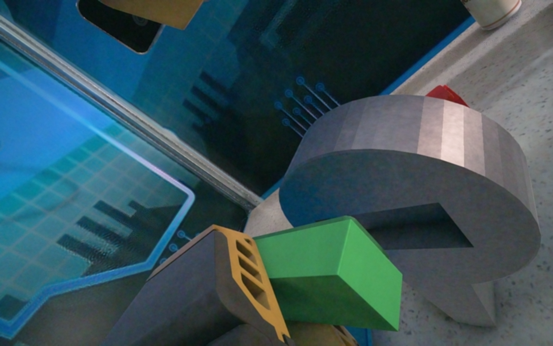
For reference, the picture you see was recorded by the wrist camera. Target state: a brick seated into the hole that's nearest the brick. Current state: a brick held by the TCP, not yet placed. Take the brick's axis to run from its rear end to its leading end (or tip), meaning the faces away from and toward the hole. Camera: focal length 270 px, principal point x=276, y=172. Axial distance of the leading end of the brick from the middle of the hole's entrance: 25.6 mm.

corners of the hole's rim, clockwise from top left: x=314, y=220, x=438, y=202, x=474, y=247, x=348, y=251
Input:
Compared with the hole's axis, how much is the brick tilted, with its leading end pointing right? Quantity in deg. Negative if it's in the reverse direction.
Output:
-1
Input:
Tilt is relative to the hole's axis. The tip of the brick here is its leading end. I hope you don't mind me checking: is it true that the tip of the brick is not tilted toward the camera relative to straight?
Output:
Yes
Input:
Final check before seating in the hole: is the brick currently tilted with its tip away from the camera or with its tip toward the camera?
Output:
It is tilted with its tip 6° away from the camera.
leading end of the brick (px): x=311, y=246
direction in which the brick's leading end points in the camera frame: [0.37, -0.67, 0.64]
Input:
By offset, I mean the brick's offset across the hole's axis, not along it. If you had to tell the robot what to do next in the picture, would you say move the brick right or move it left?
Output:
I'd say move it right.
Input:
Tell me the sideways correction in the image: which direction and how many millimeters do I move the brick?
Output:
Right, 28.6 mm
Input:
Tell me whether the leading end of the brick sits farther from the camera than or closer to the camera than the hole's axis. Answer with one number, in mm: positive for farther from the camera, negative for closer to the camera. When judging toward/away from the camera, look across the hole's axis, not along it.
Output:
-15.7
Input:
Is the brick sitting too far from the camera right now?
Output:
No
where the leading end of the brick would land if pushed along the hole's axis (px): x=327, y=198
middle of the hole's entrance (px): x=383, y=232
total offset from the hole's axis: 32.7 mm
